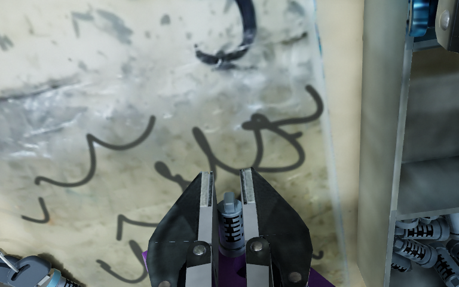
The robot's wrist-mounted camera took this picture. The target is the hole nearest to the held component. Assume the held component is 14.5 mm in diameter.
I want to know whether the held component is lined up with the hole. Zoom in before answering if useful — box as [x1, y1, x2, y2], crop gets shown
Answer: [160, 167, 280, 287]
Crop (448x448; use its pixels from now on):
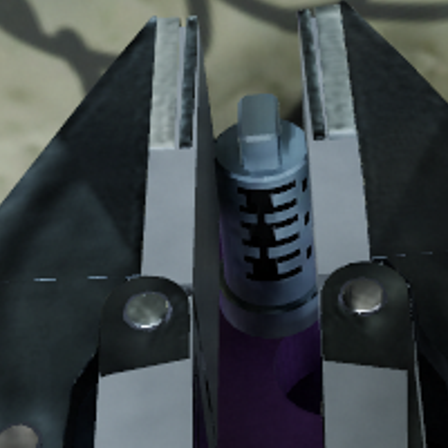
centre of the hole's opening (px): [338, 362]
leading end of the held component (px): [274, 297]
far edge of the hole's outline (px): [331, 313]
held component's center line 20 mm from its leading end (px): [264, 183]
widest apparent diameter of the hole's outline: 130 px
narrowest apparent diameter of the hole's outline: 103 px
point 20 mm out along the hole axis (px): [328, 251]
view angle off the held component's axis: 43.8°
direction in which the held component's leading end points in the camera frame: [0.07, 0.88, 0.48]
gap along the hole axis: 8.2 mm
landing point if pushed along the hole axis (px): [279, 341]
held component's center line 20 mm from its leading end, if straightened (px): [260, 182]
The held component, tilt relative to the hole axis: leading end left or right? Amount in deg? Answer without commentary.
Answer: 1.4° left
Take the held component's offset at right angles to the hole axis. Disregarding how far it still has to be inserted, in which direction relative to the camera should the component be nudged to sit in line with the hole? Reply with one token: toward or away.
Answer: toward
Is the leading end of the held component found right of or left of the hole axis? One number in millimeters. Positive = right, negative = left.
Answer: -7.6
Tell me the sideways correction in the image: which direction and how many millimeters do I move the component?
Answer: Right, 7.6 mm
